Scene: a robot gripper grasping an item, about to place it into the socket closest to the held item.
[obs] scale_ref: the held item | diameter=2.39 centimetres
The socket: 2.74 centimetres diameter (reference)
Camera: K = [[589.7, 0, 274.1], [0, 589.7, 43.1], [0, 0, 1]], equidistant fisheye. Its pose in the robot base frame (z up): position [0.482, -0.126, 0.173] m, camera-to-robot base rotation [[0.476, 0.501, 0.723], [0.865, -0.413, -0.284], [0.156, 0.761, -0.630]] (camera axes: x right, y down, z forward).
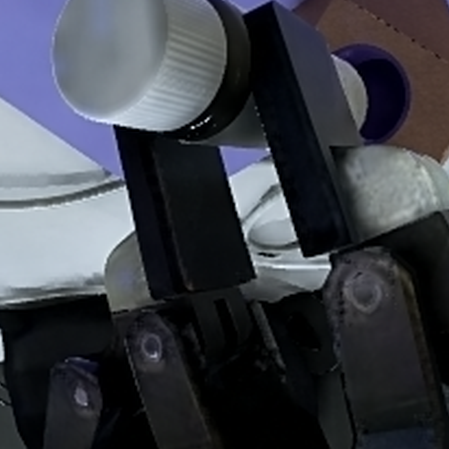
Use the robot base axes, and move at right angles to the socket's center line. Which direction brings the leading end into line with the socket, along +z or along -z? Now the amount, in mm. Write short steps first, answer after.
Move right ≈ 2.1 mm, along [0.16, 0.93, 0.34]
Move toward the bottom of the picture ≈ -3.3 mm, along [0.40, -0.37, 0.84]
z: 2.1 × 0.34 + -3.3 × 0.84 = -2.1 mm
Final answer: -z, 2.1 mm
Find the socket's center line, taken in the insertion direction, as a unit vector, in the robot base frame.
[0.90, 0.00, -0.43]
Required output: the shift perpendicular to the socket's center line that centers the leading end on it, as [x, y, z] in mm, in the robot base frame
[-1.0, 3.2, -2.1]
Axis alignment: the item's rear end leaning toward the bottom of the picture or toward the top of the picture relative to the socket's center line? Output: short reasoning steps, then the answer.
Leading end at (323, 105)
50 mm back along its center line: (215, 73)
If it were straight, that would be at (236, 96)
The difference has a component of 24.0 px toward the top of the picture
At about 6.02 px/mm, that's 24.0 / 6.02 = 4.0 mm
Its rear end leans asin(4.0 / 50) = 5° that way, so its leading end points toward the bottom of the picture
Final answer: up
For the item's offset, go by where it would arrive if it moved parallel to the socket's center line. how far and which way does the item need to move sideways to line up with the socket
2.1 mm right
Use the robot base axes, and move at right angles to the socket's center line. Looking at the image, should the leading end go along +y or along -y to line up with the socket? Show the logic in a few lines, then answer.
Move right ≈ 2.1 mm, along [0.16, 0.93, 0.34]
Move toward the bottom of the picture ≈ -3.3 mm, along [0.40, -0.37, 0.84]
y: 2.1 × 0.93 + -3.3 × -0.37 = 3.2 mm
Final answer: +y
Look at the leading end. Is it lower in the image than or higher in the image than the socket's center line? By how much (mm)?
lower, 3.3 mm
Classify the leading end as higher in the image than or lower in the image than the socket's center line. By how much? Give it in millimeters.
lower, 3.3 mm
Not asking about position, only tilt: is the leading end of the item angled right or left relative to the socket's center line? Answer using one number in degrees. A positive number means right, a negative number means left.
5
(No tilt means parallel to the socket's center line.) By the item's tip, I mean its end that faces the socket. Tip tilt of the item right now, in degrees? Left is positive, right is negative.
-5°
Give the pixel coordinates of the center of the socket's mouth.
(358, 96)
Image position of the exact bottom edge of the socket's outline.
(359, 143)
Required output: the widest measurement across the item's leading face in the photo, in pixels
96 px
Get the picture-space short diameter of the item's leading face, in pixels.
88 px
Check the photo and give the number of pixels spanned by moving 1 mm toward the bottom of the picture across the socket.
3.5
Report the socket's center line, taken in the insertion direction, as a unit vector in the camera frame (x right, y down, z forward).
[0.36, 0.13, 0.92]
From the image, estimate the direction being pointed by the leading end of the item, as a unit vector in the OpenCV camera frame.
[0.44, 0.20, 0.88]
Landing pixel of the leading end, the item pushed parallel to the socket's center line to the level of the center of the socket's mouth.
(351, 107)
